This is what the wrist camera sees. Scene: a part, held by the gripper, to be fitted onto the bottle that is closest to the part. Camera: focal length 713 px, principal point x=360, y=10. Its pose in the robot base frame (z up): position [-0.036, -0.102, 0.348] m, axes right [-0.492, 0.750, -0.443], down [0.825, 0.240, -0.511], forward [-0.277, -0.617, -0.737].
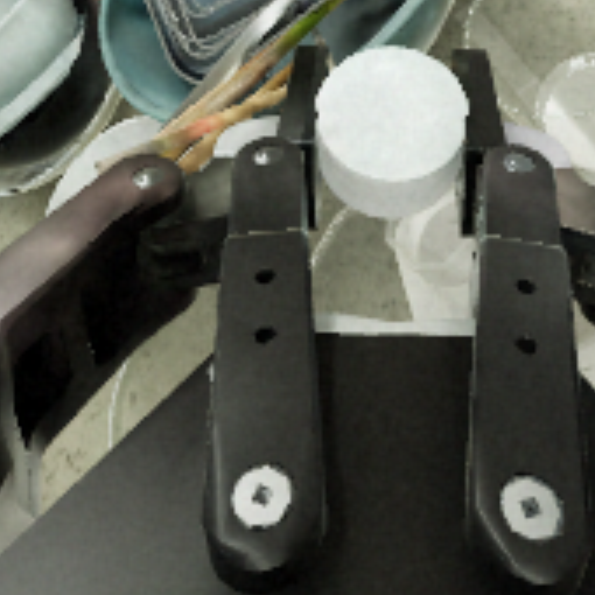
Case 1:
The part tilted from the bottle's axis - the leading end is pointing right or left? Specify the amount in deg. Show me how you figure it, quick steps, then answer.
Leading end at x=389, y=149
10 mm back along its center line: x=391, y=126
If it were straight, that would be at x=368, y=130
The difference has a component of 20.7 px right
At about 4.63 px/mm, that's 20.7 / 4.63 = 4.5 mm
Its rear end leans asin(4.5 / 10) = 27° that way, so its leading end points left
Answer: 27° left

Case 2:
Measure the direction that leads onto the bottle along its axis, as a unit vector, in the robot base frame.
[0.00, 0.00, -1.00]

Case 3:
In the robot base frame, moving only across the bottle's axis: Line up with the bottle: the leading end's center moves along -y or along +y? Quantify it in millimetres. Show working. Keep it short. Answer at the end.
Move right ≈ -6.3 mm, along [-0.55, 0.84, 0.00]
Move down in the image ≈ 2.8 mm, along [0.84, 0.55, 0.00]
y: -6.3 × 0.84 + 2.8 × 0.55 = -3.8 mm
Answer: 3.8 mm -y

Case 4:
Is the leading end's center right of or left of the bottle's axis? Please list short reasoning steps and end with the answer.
Leading end at x=389, y=149, bottle at x=429, y=220
Gap along the axis ≈ 38.2 mm
Pushed straight on, it lands at x=452, y=205
Its miss has a component of 23.7 px right
Scale that way ≈ 3.79 px/mm
Offset = 23.7 / 3.79 = 6.3 mm
Answer: Right

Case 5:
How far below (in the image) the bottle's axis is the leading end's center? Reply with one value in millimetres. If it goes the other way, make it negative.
-2.8

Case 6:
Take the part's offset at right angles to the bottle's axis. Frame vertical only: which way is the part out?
Toward the top
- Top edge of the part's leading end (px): x=387, y=87
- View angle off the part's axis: 27°
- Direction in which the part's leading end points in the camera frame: [0.00, 0.61, 0.79]
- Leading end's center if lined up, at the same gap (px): x=362, y=166
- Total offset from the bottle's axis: 6.9 mm
